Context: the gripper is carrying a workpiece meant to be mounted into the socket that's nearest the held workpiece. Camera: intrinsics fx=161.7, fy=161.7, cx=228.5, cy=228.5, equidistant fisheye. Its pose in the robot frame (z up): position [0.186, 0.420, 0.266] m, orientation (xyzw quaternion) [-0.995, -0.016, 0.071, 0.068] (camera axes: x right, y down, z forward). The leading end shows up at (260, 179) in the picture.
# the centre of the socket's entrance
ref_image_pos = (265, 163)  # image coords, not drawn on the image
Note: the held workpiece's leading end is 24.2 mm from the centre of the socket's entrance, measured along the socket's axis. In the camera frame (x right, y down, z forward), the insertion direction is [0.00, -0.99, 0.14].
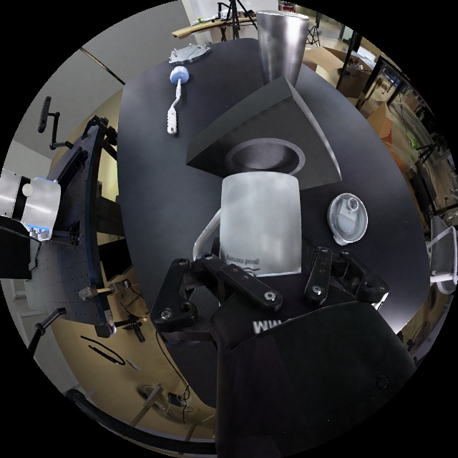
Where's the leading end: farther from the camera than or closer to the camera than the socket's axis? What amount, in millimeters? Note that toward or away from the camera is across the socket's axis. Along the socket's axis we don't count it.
12.3 mm closer
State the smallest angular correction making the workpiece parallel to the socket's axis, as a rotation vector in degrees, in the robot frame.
[-15, -1, 1]
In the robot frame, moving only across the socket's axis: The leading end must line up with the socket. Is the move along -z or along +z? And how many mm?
11.7 mm -z
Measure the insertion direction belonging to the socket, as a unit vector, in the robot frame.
[-0.05, 1.00, 0.00]
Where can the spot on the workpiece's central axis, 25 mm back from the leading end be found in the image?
(261, 206)
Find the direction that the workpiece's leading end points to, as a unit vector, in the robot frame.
[-0.02, 0.97, 0.25]
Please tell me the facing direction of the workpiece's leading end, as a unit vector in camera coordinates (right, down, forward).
[-0.02, -0.99, -0.12]
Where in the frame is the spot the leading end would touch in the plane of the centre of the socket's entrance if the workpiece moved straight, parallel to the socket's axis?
(258, 158)
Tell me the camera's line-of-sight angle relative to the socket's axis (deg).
59
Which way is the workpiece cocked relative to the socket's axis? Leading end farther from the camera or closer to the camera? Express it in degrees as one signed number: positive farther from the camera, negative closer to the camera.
-14
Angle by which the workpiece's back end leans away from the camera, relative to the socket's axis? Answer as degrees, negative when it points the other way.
+14
